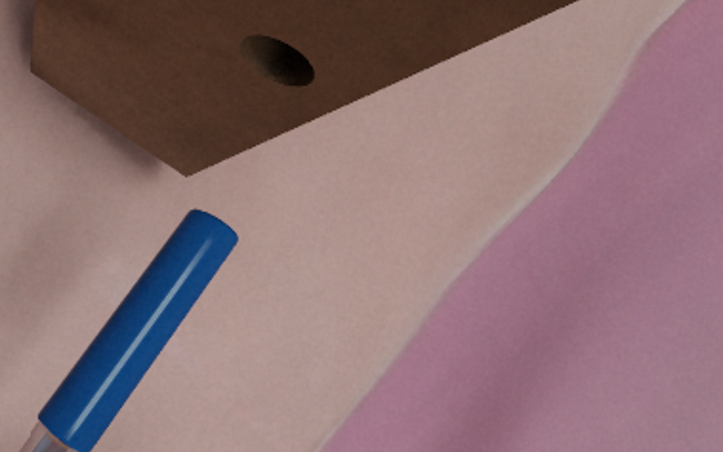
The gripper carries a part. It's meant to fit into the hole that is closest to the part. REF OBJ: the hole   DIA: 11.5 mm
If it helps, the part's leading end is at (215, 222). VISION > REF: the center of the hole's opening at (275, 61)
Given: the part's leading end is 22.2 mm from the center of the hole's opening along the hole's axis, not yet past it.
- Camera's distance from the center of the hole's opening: 10.1 cm
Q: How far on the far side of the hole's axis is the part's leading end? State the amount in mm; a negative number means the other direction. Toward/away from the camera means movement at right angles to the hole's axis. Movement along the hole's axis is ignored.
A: 7.4
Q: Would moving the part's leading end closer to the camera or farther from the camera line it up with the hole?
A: Closer
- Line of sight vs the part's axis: 77°
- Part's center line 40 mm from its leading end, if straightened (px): (69, 432)
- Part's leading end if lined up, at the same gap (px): (186, 191)
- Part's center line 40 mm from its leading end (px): (65, 430)
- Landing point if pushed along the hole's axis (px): (300, 101)
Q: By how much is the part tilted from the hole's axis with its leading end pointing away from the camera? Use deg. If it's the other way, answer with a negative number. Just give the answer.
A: 1
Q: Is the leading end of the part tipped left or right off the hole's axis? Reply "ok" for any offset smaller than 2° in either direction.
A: ok
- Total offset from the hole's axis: 9.6 mm
